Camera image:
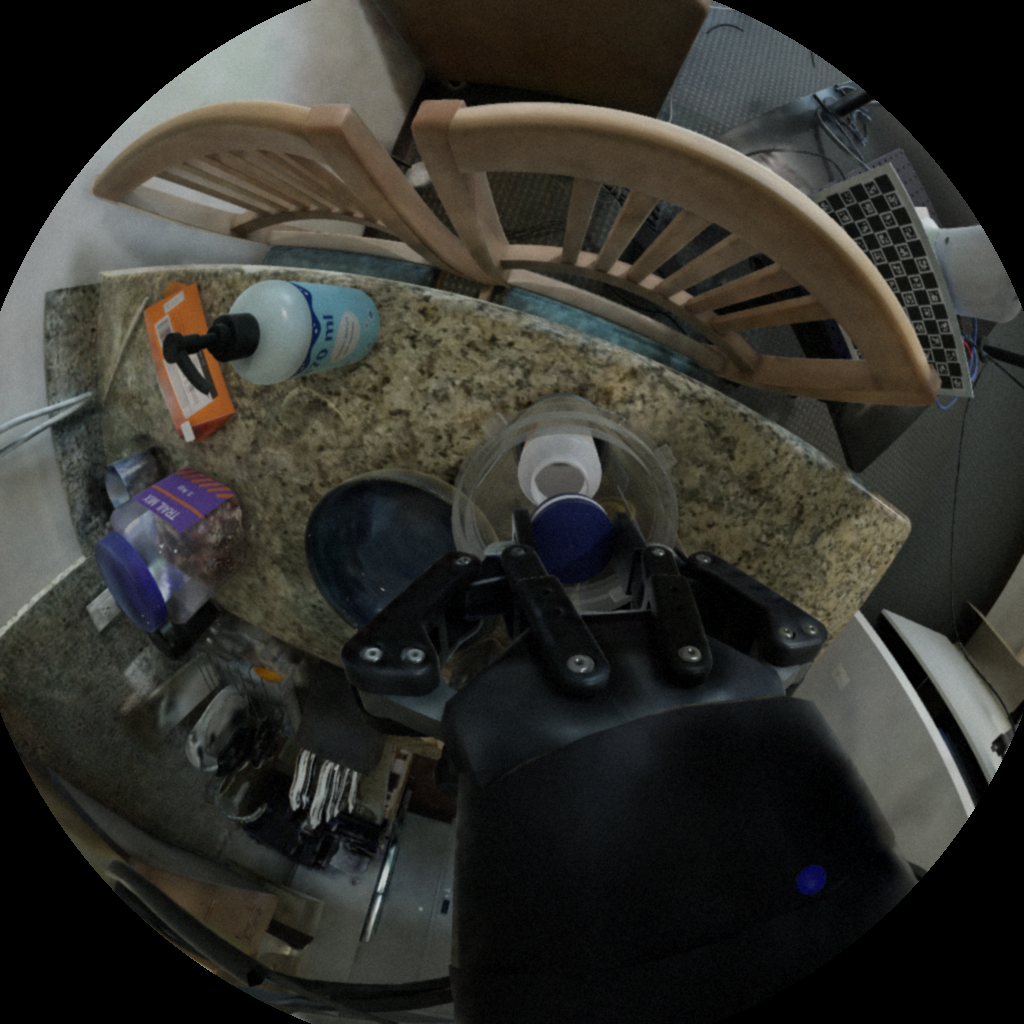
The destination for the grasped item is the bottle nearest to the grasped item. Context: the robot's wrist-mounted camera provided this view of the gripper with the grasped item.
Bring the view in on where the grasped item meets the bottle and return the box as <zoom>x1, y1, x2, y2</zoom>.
<zoom>460, 410, 630, 580</zoom>
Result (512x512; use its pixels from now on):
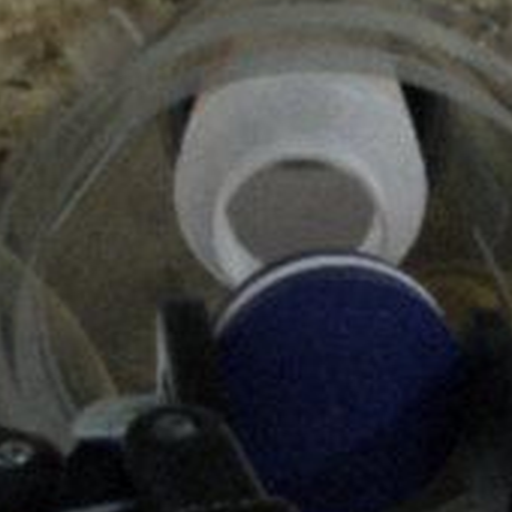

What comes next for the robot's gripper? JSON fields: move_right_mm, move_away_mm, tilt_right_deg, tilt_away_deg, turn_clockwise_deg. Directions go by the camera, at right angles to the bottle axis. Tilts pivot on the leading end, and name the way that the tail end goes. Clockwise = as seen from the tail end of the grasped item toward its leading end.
{"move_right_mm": -3.8, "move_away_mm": -8.0, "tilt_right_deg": -8, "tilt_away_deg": 10, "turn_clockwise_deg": 0}
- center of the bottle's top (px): (300, 235)
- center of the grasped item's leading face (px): (326, 373)
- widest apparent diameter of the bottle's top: 175 px
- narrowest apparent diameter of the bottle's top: 160 px
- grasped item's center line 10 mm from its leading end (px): (336, 397)
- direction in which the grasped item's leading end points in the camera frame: [-0.01, -0.29, 0.96]
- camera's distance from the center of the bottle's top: 20.6 cm
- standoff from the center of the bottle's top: 36 mm
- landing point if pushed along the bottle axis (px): (322, 274)
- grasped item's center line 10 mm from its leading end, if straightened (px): (327, 407)
